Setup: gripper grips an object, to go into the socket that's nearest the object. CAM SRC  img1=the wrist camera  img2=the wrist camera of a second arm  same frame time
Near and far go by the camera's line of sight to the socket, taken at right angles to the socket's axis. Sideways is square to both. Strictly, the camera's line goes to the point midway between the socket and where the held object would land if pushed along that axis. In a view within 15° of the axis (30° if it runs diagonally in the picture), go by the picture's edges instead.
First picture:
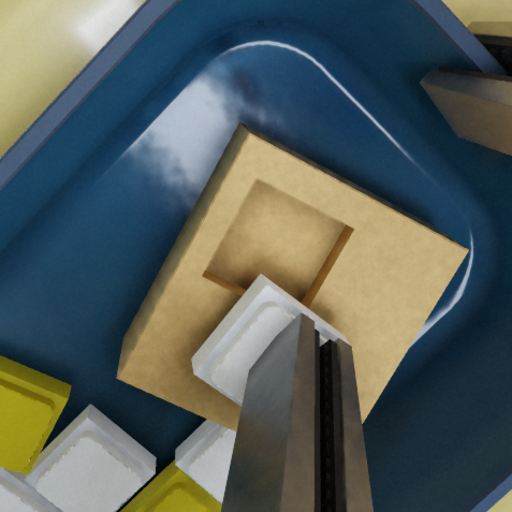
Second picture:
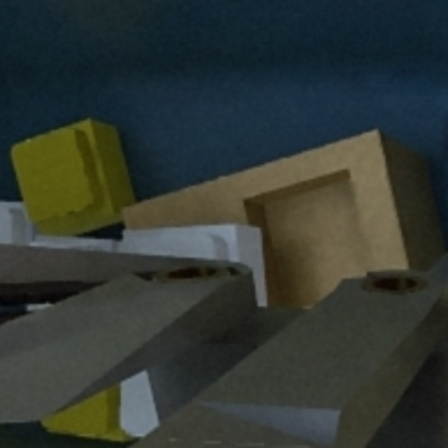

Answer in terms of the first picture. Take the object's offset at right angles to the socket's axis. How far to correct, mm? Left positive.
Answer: -12.6 mm

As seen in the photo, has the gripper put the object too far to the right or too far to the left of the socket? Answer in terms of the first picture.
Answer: It has put it too far to the left.

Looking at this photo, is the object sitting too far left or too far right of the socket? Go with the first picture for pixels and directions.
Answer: It's sitting too far left.

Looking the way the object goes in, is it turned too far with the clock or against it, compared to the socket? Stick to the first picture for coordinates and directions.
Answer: With it

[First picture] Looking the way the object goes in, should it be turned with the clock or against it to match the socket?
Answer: Against it

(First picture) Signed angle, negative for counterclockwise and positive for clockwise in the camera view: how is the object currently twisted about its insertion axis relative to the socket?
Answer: 10.5°

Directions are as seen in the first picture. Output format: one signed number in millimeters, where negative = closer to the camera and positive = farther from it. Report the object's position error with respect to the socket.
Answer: 21.4
